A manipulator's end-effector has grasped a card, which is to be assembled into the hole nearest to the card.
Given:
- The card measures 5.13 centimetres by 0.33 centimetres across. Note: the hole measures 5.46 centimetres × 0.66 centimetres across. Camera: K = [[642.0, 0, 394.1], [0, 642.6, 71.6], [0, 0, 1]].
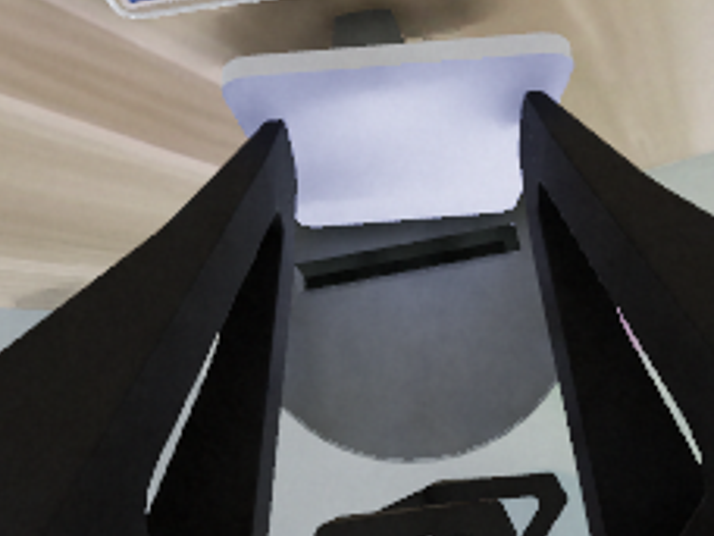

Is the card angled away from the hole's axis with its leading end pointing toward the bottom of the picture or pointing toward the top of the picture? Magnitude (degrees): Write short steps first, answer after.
Leading end at (406, 212)
50 mm back along its center line: (401, 129)
If it were straight, that would be at (409, 136)
The difference has a component of 6.8 px toward the top of the picture
At about 5.34 px/mm, that's 6.8 / 5.34 = 1.3 mm
Its tail end leans asin(1.3 / 50) = 1° that way, so its leading end points toward the bottom of the picture
=> 1° down

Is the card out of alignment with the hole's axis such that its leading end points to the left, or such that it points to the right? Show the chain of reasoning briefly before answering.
Leading end at (406, 212)
50 mm back along its center line: (401, 129)
If it were straight, that would be at (409, 136)
The difference has a component of 8.6 px to the left
At about 5.73 px/mm, that's 8.6 / 5.73 = 1.5 mm
Its tail end leans asin(1.5 / 50) = 2° that way, so its leading end points to the right
=> right

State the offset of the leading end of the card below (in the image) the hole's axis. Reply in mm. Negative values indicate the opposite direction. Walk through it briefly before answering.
Leading end at (406, 212), hole at (408, 257)
Gap along the axis ≈ 3.6 mm
Pushed straight in, it lands at (406, 216)
Its miss has a component of 40.5 px toward the top of the picture
Scale that way ≈ 4.11 px/mm
Offset = 40.5 / 4.11 = 9.9 mm
=> -9.9

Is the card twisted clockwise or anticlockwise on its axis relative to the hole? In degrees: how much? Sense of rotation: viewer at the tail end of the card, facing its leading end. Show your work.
Across its leading end, its midline runs from (308, 220) to (505, 204)
Matched to the hole, that would run from (308, 231) to (503, 194)
So it's rolled about 6° clockwise
=> 6° clockwise

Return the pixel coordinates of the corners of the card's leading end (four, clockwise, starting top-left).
(308, 213), (504, 198), (506, 211), (308, 227)

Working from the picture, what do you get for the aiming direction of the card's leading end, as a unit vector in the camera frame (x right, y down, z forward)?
[0.04, 0.48, 0.87]
